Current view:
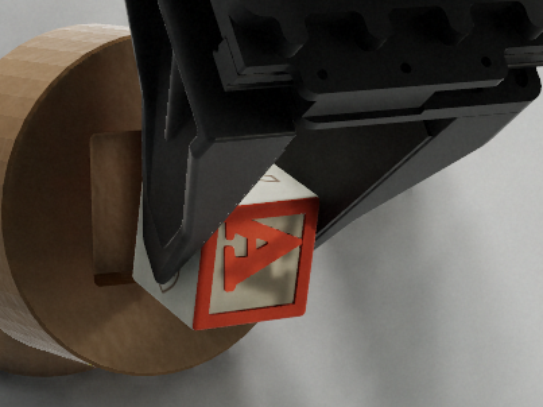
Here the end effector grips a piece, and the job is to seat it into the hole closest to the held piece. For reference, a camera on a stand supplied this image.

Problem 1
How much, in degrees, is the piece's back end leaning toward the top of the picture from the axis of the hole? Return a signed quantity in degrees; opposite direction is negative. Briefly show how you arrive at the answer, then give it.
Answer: Leading end at (193, 213)
30 mm back along its center line: (257, 265)
If it were straight, that would be at (259, 227)
The difference has a component of 37.5 px toward the bottom of the picture
At about 4.46 px/mm, that's 37.5 / 4.46 = 8.4 mm
Its back end leans asin(8.4 / 30) = 16° that way, so its leading end points toward the top of the picture
Final answer: -16
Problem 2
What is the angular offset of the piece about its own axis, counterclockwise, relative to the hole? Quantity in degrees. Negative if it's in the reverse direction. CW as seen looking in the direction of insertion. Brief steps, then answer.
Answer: Across its leading end, its midline runs from (186, 272) to (199, 153)
Matched to the hole, that would run from (185, 273) to (201, 153)
So it's rolled about 1° counterclockwise
Final answer: 1
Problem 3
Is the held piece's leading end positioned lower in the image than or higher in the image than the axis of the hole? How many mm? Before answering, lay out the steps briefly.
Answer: Leading end at (193, 213), hole at (159, 204)
Gap along the axis ≈ 15.6 mm
Pushed straight in, it lands at (160, 206)
Its miss has a component of 1.6 px toward the bottom of the picture
Scale that way ≈ 4.22 px/mm
Offset = 1.6 / 4.22 = 0.4 mm
Final answer: lower, 0.4 mm
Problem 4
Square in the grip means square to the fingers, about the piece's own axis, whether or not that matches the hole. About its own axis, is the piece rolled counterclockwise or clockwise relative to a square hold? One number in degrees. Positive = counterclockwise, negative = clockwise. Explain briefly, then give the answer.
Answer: Across its leading end, its midline runs from (186, 272) to (199, 153)
Square in the fingers, that would run from (185, 273) to (200, 153)
So it's rolled about 1° counterclockwise
Final answer: 1
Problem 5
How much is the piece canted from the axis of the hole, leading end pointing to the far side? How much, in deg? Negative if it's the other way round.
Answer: -4
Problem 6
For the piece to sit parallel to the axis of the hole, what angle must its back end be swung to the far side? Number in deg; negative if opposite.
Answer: -4
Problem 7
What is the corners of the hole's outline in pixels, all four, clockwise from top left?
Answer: (89, 134), (223, 122), (227, 273), (94, 288)
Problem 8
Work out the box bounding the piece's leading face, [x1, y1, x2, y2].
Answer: [129, 147, 256, 280]
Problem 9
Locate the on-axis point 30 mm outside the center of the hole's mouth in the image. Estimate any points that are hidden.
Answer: (223, 218)
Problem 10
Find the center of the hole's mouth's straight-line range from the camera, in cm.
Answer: 70.1 cm
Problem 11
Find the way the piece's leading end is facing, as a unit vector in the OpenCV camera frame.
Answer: [-0.52, -0.39, 0.76]
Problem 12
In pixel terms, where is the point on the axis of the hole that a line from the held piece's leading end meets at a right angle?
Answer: (192, 211)
